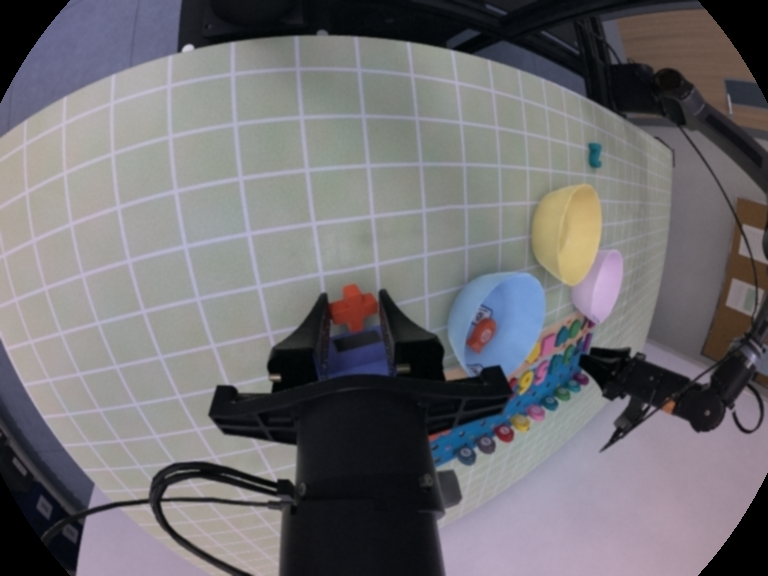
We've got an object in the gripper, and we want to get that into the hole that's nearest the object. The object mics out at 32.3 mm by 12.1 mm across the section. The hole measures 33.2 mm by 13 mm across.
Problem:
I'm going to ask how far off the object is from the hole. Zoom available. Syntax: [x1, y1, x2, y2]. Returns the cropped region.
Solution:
[310, 240, 420, 350]
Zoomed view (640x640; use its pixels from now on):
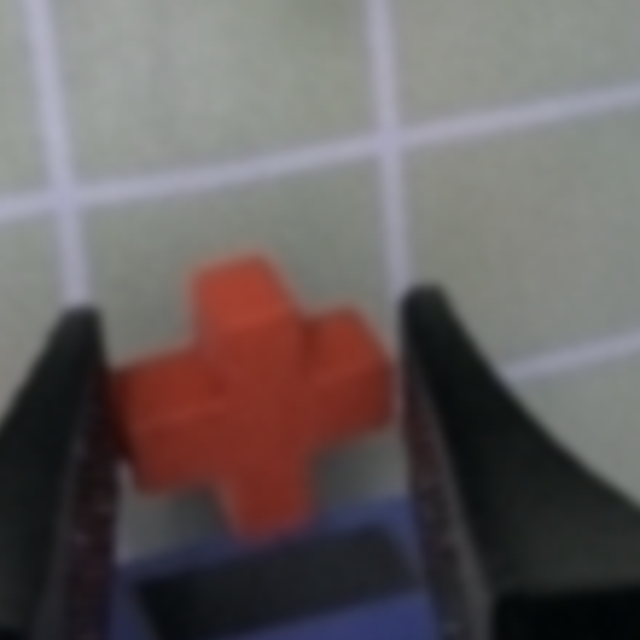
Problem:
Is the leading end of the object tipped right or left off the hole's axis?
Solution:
right
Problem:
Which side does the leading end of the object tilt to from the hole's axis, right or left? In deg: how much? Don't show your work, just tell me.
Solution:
3.7 deg right
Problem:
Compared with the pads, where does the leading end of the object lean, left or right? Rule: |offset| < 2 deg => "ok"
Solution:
ok
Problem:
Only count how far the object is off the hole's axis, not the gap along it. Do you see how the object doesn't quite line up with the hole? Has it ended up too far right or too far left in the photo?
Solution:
It's ended up too far left.
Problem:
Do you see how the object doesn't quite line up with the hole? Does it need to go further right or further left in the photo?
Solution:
It needs to go further right.
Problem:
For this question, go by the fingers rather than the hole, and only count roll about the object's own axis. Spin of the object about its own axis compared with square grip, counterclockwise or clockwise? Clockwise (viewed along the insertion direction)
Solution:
counterclockwise
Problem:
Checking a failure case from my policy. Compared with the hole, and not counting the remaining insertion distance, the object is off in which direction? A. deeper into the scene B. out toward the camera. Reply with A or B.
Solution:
A
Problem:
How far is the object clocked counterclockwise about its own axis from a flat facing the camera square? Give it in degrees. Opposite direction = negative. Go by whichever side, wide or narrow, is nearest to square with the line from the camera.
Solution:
+16.3
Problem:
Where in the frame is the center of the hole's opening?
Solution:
[276, 586]
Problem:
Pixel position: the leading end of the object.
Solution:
[261, 505]
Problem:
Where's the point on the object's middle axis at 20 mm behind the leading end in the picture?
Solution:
[251, 378]
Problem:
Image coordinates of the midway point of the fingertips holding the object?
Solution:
[254, 377]
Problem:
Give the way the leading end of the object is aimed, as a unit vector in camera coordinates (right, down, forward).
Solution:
[0.00, 0.82, 0.58]
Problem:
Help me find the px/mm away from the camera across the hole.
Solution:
5.7
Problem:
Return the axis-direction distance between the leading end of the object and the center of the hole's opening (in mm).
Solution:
7.4
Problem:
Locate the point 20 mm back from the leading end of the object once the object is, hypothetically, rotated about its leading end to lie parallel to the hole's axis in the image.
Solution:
[262, 377]
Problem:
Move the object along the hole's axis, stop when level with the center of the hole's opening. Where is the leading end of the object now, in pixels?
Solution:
[261, 549]
